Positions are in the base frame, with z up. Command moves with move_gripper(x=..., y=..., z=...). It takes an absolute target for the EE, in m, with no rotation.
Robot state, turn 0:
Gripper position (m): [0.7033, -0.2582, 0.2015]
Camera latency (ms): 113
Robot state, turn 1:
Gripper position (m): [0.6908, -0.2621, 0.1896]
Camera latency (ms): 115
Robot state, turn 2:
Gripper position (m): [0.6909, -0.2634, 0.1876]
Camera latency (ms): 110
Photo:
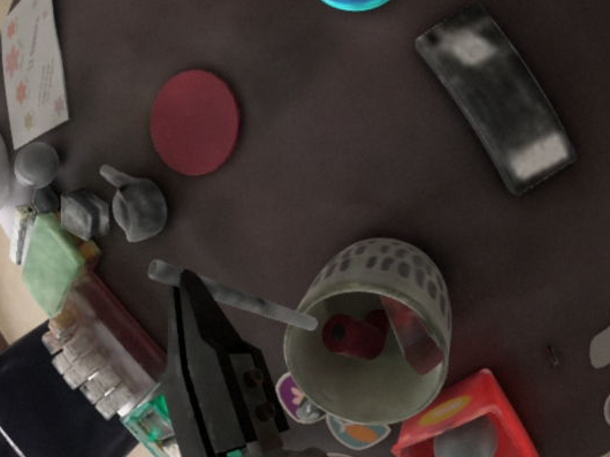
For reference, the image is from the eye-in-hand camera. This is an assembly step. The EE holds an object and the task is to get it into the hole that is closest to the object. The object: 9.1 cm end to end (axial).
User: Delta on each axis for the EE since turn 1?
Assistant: [0.0001, -0.0013, -0.0020]

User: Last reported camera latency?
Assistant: 110 ms
